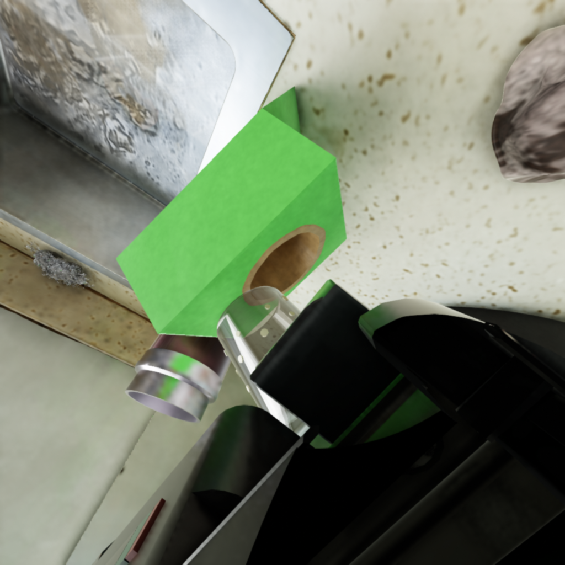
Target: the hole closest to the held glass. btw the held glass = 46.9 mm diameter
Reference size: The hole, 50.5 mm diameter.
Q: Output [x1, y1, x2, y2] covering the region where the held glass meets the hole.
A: [100, 160, 390, 450]
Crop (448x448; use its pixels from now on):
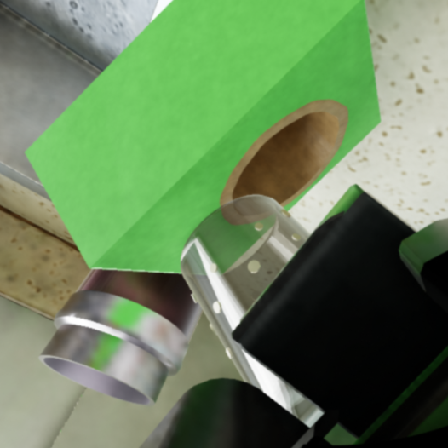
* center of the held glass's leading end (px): [232, 238]
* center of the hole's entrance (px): [288, 167]
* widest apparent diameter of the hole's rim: 137 px
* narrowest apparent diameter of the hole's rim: 58 px
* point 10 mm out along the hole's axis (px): [306, 185]
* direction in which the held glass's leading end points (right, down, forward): [-0.60, -0.59, 0.53]
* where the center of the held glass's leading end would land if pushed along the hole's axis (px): [225, 230]
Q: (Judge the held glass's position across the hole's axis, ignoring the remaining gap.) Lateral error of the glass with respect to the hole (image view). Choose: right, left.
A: Left
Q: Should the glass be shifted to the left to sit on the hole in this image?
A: No
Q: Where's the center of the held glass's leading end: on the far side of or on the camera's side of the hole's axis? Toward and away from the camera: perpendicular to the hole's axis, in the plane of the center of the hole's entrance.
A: far side
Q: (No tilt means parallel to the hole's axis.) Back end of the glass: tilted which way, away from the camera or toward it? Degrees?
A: Toward the camera, 10°
